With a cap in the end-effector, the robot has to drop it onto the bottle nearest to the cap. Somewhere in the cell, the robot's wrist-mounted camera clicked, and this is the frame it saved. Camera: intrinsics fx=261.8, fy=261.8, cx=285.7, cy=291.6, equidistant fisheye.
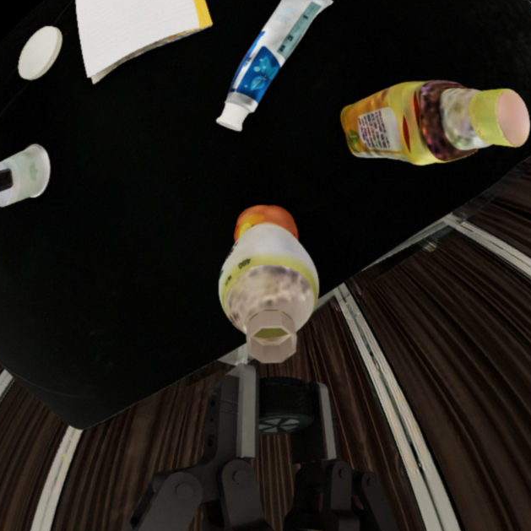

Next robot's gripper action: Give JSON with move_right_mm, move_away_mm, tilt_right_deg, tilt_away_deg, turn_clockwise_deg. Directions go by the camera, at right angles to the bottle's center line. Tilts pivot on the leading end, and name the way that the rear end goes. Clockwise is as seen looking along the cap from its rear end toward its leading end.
{"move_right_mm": 0.4, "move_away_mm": -10.3, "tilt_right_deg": -2, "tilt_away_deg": -13, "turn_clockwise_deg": 0}

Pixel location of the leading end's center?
(273, 392)

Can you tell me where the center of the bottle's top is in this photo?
(271, 345)

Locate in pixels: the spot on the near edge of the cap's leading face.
(272, 376)

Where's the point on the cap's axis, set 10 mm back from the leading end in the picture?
(275, 412)

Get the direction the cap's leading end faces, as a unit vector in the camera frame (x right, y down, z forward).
[-0.12, -0.68, 0.73]

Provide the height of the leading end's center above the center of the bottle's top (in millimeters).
20.9

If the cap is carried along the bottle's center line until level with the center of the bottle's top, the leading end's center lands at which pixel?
(271, 360)

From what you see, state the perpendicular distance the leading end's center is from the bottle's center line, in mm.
10.3

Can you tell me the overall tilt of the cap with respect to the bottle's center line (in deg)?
13
